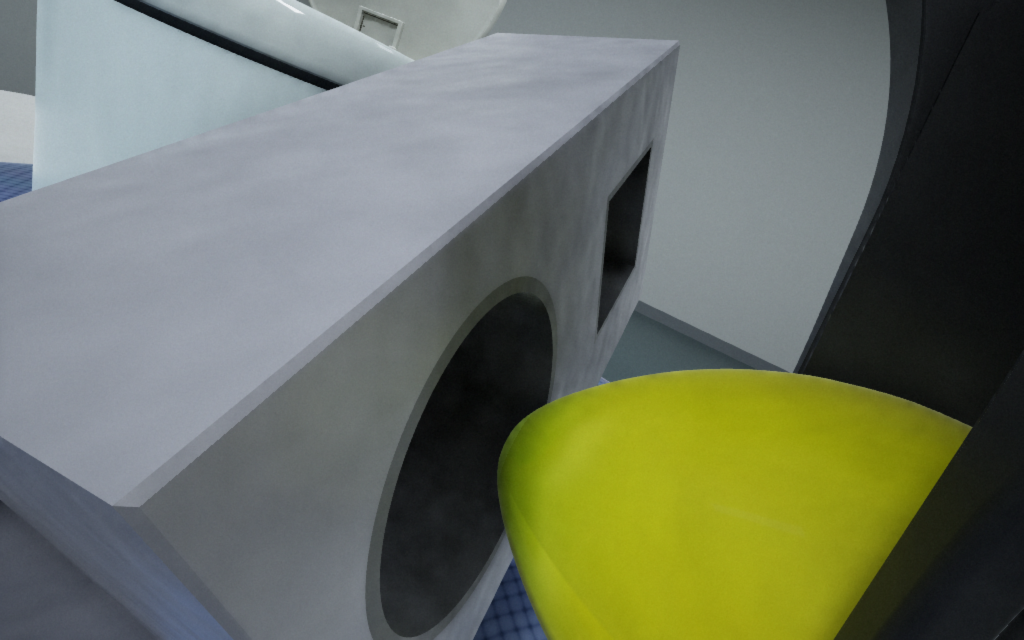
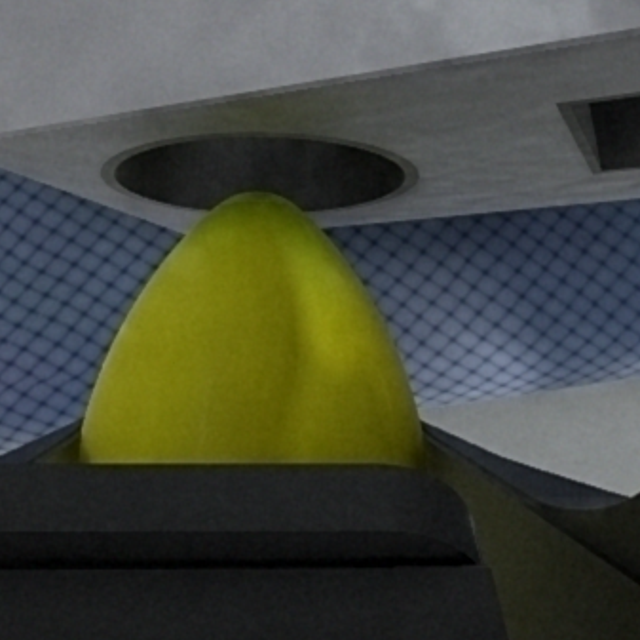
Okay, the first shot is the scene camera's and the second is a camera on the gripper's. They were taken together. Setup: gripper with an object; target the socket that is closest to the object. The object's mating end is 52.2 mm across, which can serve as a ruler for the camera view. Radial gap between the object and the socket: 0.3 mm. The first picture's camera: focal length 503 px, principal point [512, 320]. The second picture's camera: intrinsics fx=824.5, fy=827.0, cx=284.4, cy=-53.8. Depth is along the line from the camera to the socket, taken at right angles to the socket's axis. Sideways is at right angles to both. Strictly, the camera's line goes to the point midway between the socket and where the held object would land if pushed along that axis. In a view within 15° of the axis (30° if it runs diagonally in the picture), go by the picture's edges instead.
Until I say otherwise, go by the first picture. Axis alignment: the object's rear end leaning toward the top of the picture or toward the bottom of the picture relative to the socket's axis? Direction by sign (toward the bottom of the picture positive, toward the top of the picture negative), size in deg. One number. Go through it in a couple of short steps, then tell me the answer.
Leading end at [507, 442]
30 mm back along its center line: [700, 547]
If it were straight, that would be at [712, 518]
The difference has a component of 31.7 px toward the bottom of the picture
At about 7.85 px/mm, that's 31.7 / 7.85 = 4.0 mm
Its rear end leans asin(4.0 / 30) = 8° that way, so its leading end points toward the top of the picture
Answer: 8
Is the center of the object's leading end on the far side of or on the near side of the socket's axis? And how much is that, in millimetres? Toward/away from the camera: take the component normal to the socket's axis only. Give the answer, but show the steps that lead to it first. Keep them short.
The first picture: leading end at [507, 442], socket at [488, 455]
The second picture: leading end at [257, 191], socket at [260, 181]
Let g be the gap along the axis, d the offset away from the first picture's camera, and s the offset downward in the first picture
s ≈ -3.0 mm
In the first picture it looks 2.0 mm out along the axis: 0.95 g + 0.33 d + 0.01 s = 2.0
In the second picture it looks -0.4 mm across the axis (right is positive): 0.87 d - 0.49 s = -0.4
Solving: g = 2.9 mm, d = -2.1 mm
Answer: Near side, 2.1 mm
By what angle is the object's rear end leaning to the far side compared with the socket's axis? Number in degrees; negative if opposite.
4
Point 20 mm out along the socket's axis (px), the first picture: [612, 503]
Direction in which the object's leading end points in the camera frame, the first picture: [-0.86, -0.39, 0.33]
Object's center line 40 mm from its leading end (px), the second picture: [251, 452]
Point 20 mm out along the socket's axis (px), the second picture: [258, 298]
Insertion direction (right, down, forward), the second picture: [0.00, -0.86, 0.50]
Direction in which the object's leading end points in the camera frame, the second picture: [0.02, -0.93, 0.37]
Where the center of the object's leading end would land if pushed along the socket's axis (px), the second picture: [258, 175]
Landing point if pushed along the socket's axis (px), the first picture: [491, 436]
